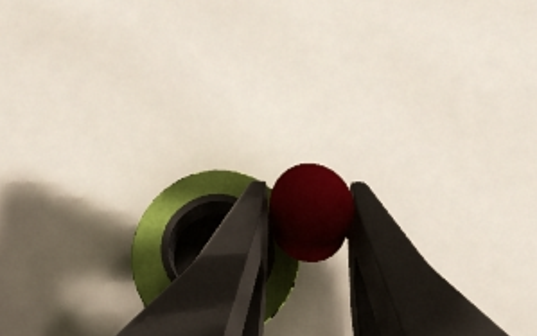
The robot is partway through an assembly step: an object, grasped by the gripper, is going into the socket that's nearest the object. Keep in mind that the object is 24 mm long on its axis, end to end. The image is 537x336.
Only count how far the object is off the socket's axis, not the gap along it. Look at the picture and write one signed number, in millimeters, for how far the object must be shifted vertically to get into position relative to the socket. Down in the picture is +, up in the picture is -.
+6 mm
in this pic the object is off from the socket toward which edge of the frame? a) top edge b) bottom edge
a
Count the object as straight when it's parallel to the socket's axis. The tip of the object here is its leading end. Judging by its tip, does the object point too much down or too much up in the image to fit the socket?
up
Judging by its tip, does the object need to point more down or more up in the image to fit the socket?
down
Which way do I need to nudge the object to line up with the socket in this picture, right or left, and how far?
Left, 19 mm
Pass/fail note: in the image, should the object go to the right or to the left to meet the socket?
To the left
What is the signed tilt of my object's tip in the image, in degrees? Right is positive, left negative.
2°
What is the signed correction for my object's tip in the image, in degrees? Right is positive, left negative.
-2°
